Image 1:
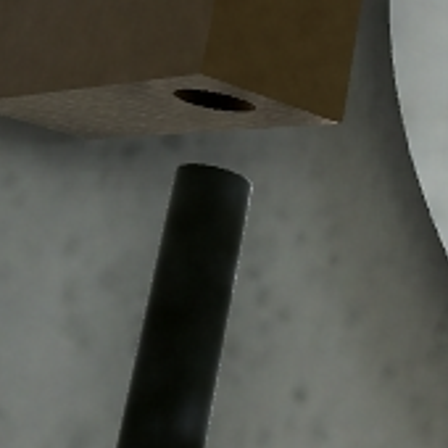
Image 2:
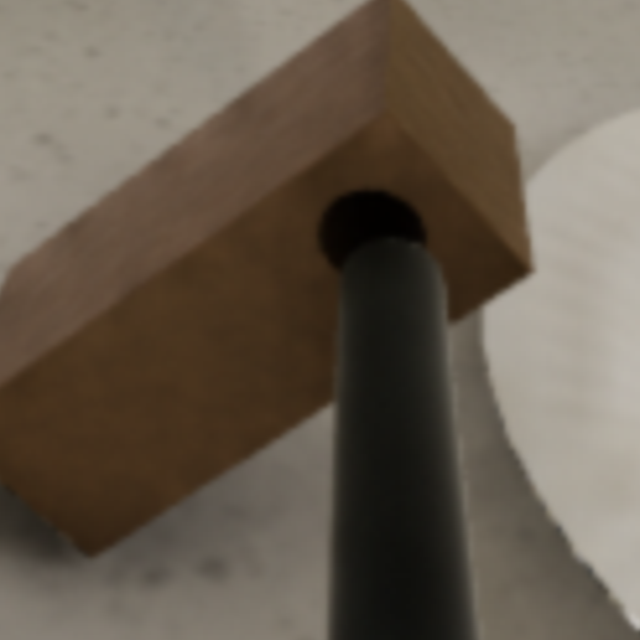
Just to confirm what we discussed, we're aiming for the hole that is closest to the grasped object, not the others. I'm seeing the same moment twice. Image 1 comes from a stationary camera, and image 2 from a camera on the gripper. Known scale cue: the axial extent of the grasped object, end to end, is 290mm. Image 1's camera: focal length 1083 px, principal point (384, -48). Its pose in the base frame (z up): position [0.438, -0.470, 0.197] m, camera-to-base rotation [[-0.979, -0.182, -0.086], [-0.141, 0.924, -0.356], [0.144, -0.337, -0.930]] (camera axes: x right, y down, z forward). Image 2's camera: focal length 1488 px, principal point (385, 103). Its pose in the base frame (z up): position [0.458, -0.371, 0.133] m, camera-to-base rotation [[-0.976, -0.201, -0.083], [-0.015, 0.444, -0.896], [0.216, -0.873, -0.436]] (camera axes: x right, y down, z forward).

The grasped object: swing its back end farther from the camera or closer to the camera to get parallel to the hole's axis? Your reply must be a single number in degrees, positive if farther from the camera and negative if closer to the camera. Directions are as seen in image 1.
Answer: 7
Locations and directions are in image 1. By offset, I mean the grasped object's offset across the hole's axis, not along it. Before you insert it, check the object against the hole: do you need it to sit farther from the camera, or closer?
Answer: Farther
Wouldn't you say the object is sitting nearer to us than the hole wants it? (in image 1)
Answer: Yes
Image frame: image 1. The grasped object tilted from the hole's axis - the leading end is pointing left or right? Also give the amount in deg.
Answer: right, 1°
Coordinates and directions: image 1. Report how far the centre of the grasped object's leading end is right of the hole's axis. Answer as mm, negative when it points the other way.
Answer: 1.8
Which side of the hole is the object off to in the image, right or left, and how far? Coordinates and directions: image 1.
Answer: Right, 1.8 mm
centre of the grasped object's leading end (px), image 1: (214, 174)
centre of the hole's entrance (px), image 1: (214, 101)
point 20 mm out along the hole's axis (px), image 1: (183, 256)
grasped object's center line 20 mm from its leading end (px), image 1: (180, 337)
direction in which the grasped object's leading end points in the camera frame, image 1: [0.13, -0.88, 0.46]
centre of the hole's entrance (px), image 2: (372, 236)
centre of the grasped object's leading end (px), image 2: (391, 283)
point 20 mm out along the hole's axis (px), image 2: (366, 354)
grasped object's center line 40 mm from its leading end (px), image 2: (395, 542)
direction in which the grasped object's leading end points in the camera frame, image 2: [0.00, -0.34, 0.94]
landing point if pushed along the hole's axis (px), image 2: (392, 231)
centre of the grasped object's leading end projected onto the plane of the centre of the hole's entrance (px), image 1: (228, 101)
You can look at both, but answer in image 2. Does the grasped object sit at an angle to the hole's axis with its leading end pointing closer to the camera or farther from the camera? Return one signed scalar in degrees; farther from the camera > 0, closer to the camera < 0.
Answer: 7
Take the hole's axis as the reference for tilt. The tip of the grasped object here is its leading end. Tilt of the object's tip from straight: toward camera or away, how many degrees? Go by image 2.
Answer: Away, 7°
